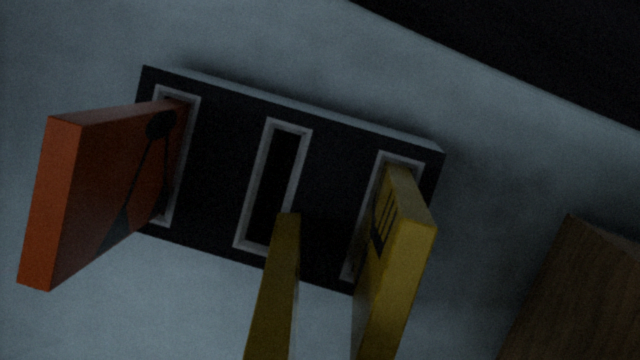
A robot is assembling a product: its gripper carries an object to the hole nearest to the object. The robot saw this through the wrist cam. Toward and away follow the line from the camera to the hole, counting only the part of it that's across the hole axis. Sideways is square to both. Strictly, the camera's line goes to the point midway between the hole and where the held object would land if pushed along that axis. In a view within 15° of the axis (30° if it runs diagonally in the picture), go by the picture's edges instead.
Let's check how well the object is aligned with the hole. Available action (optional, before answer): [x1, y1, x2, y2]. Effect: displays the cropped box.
[80, 0, 440, 360]
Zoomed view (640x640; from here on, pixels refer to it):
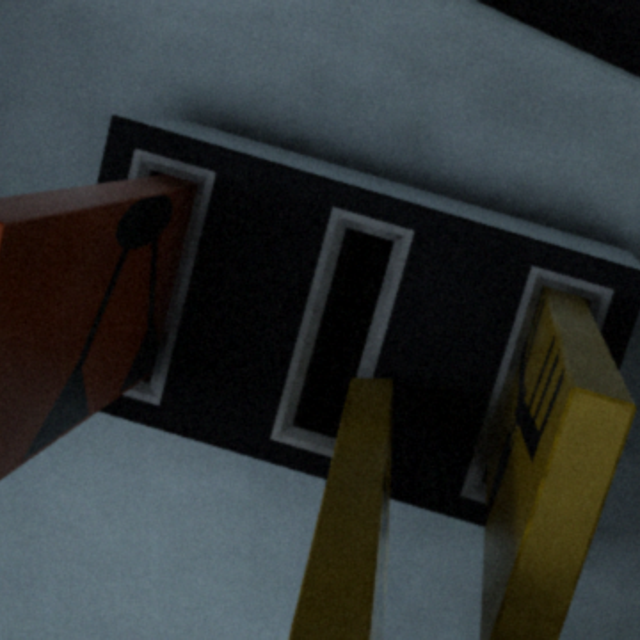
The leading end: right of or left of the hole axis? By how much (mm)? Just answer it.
Right, 15.1 mm
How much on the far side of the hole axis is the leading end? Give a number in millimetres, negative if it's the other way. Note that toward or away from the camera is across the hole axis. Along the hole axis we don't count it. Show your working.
Leading end at (370, 474), hole at (340, 337)
Gap along the axis ≈ 2.0 mm
Pushed straight in, it lands at (371, 471)
Its miss has a component of 104.2 px farther from the camera
Scale that way ≈ 5.67 px/mm
Offset = 104.2 / 5.67 = 18.4 mm
Answer: +18.4
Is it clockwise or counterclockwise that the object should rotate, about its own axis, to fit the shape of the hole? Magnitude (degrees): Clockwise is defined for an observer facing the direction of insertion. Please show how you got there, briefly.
Across its leading end, its midline runs from (349, 474) to (390, 475)
Matched to the hole, that would run from (350, 469) to (389, 480)
So it's rolled about 14° counterclockwise
Answer: Clockwise, 14°
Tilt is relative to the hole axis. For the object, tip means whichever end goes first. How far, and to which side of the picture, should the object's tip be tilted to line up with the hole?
5° to the right
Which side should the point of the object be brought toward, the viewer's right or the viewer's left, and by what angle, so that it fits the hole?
The viewer's right, 5°
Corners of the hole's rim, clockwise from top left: (339, 220), (400, 238), (341, 449), (283, 432)
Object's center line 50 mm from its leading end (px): (351, 616)
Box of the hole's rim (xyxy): [283, 220, 400, 449]
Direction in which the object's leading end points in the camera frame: [-0.01, -0.20, 0.98]
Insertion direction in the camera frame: [0.07, -0.18, 0.98]
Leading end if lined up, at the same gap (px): (338, 339)
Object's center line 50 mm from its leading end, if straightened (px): (319, 608)
